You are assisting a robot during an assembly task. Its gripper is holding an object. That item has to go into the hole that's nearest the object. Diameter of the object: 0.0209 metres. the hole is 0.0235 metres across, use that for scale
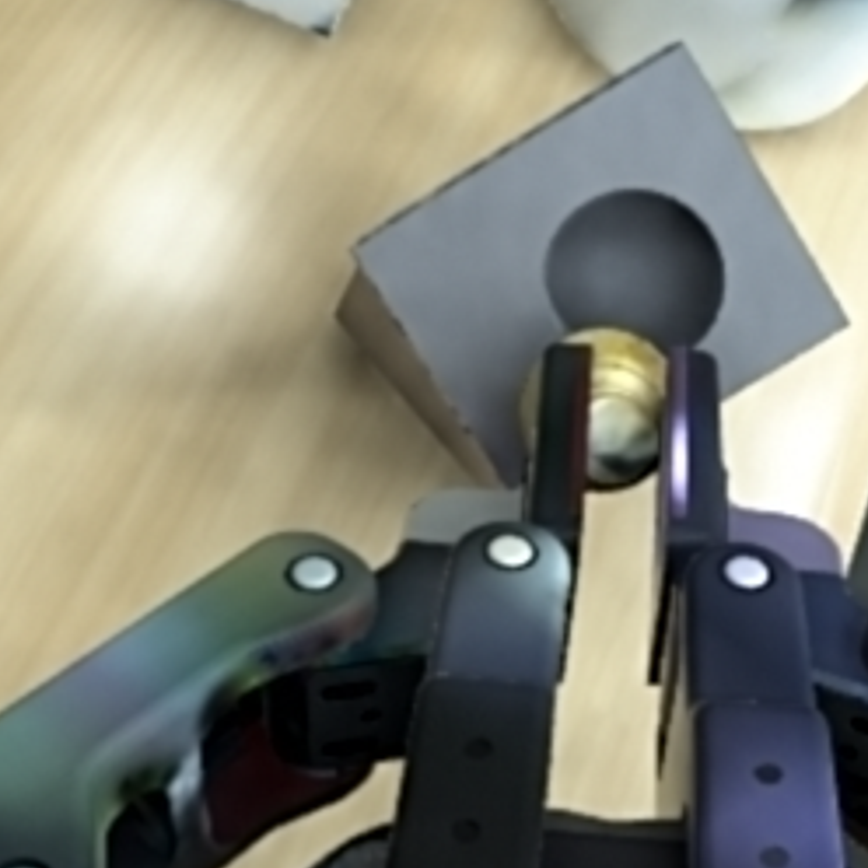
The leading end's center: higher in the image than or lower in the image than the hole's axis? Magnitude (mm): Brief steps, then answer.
Leading end at (601, 410), hole at (633, 280)
Gap along the axis ≈ 2.3 mm
Pushed straight in, it lands at (601, 407)
Its miss has a component of 127.0 px down in the image
Scale that way ≈ 7.66 px/mm
Offset = 127.0 / 7.66 = 16.6 mm
Answer: lower, 16.6 mm

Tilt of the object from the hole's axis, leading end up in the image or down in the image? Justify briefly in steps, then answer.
Leading end at (601, 410)
20 mm back along its center line: (609, 430)
If it were straight, that would be at (604, 446)
The difference has a component of 16.0 px up in the image
At about 8.39 px/mm, that's 16.0 / 8.39 = 1.9 mm
Its rear end leans asin(1.9 / 20) = 5° that way, so its leading end points down in the image
Answer: down

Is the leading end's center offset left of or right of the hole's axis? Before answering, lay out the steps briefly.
Leading end at (601, 410), hole at (633, 280)
Gap along the axis ≈ 2.3 mm
Pushed straight in, it lands at (601, 407)
Its miss has a component of 31.5 px left
Scale that way ≈ 7.76 px/mm
Offset = 31.5 / 7.76 = 4.1 mm
Answer: left

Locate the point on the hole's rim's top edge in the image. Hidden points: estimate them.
(634, 188)

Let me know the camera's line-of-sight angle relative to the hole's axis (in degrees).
8°
